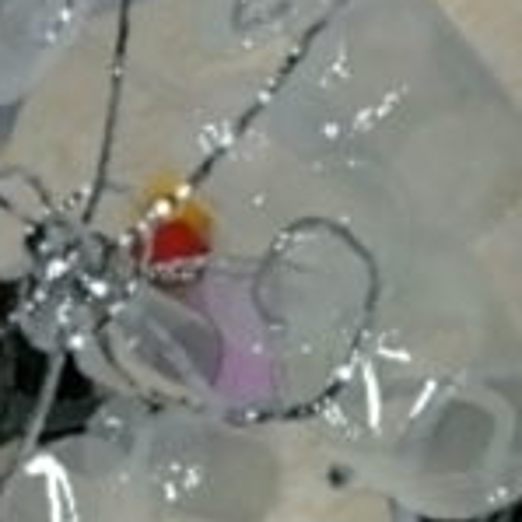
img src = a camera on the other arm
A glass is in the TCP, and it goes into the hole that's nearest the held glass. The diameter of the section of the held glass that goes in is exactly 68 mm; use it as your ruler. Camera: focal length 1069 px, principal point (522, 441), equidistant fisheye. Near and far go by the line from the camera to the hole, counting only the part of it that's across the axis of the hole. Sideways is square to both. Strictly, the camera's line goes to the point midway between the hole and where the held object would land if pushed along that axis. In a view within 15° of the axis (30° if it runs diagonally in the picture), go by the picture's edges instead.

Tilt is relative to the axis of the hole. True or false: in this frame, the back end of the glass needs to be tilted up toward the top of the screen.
False

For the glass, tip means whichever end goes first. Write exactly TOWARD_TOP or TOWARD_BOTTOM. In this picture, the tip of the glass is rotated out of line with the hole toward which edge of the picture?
TOWARD_BOTTOM
